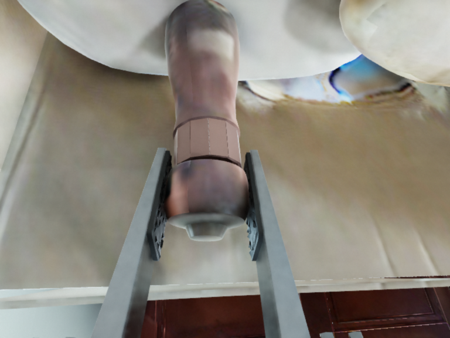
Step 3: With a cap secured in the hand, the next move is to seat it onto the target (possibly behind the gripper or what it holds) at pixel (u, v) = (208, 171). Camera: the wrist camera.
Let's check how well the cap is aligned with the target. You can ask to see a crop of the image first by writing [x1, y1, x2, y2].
[130, 110, 290, 270]
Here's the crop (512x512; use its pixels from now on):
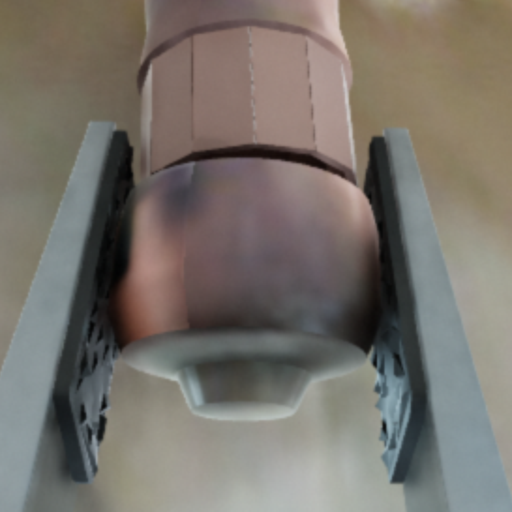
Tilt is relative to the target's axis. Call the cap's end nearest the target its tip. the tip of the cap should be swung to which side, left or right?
left
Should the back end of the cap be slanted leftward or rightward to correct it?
It should be slanted rightward.
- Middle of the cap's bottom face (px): (249, 214)
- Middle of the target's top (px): (251, 197)
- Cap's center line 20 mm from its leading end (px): (245, 339)
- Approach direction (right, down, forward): [-0.07, -0.90, 0.43]
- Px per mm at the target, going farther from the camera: 2.7
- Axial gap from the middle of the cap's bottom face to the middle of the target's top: 3 mm
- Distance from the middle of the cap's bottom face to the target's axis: 1 mm
